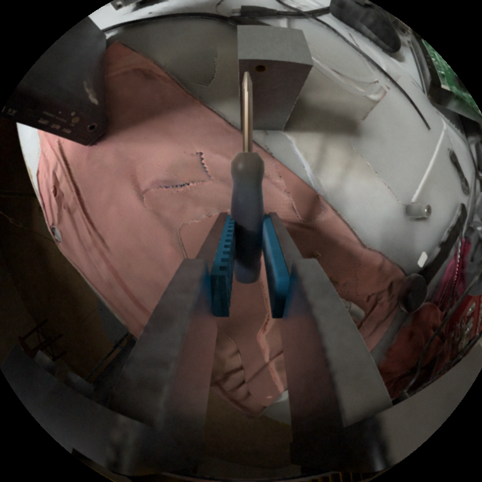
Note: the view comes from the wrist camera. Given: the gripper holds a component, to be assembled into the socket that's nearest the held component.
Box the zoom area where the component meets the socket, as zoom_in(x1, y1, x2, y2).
zoom_in(190, 60, 290, 160)
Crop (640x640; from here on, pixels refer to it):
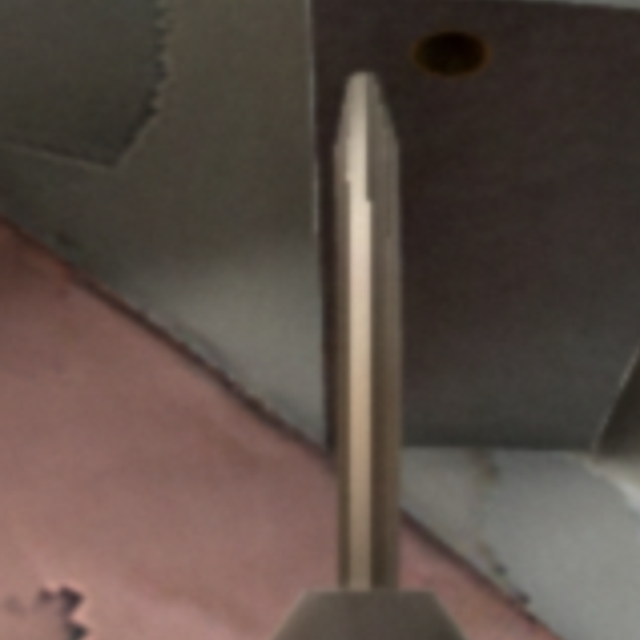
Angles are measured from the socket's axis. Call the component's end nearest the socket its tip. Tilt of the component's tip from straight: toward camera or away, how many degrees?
Toward, 20.0°
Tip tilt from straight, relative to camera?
20.0° toward the camera.
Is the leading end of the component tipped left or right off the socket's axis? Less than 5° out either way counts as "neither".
neither
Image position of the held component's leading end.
(364, 72)
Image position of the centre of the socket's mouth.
(450, 54)
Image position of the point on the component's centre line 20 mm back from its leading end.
(369, 347)
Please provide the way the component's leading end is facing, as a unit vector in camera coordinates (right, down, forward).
[-0.01, -0.88, -0.47]
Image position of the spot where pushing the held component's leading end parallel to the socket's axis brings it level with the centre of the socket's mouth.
(363, 55)
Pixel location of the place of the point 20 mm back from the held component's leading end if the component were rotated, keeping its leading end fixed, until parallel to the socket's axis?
(375, 306)
